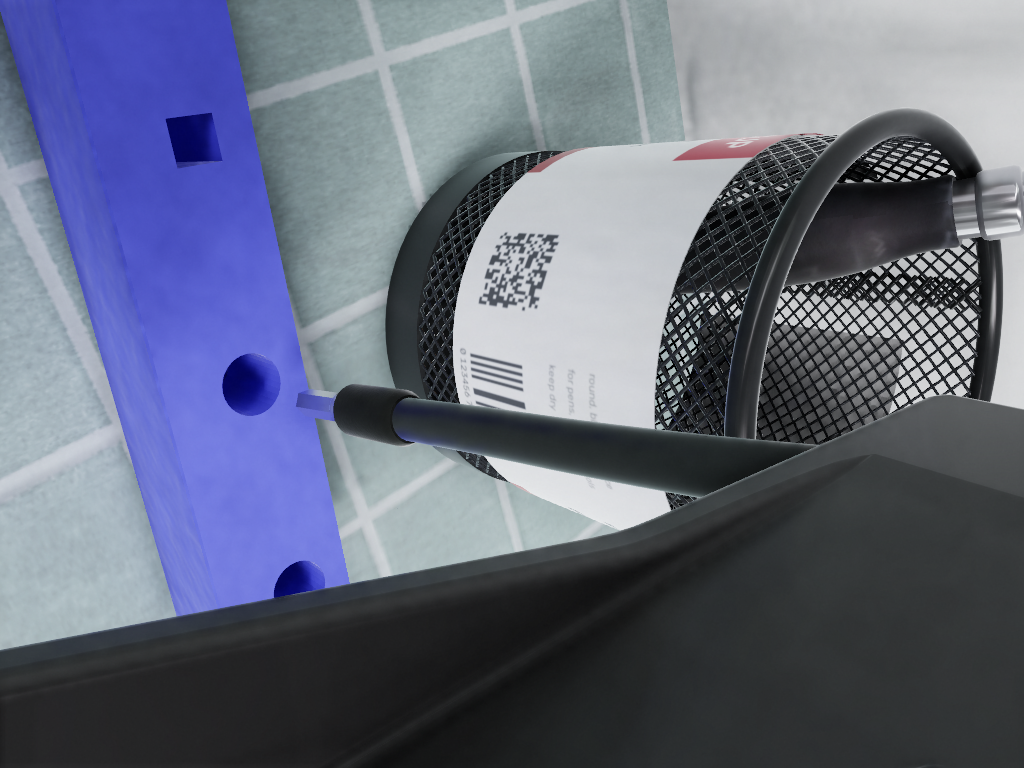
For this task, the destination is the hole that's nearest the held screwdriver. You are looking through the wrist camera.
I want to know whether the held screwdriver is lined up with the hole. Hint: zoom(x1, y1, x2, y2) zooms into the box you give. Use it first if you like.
zoom(140, 290, 450, 600)
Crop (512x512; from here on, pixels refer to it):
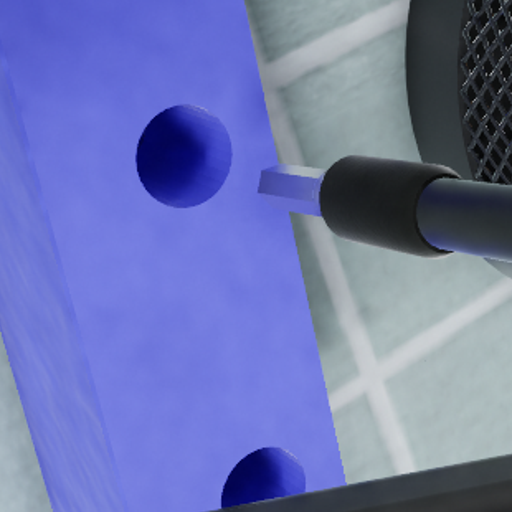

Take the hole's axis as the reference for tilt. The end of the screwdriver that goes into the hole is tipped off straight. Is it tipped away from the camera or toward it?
away

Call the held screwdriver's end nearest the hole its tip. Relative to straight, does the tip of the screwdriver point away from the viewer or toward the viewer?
away

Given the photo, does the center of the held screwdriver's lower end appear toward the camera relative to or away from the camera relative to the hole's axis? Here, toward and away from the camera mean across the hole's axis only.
away

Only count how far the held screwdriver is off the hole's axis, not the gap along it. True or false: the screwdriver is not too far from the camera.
False
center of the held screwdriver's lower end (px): (273,185)
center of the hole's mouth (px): (185,156)
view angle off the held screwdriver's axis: 26.9°

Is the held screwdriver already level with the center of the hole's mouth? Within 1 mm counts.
no
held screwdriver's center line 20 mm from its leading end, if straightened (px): (383,227)
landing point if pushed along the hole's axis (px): (228,168)
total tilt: 7.7°
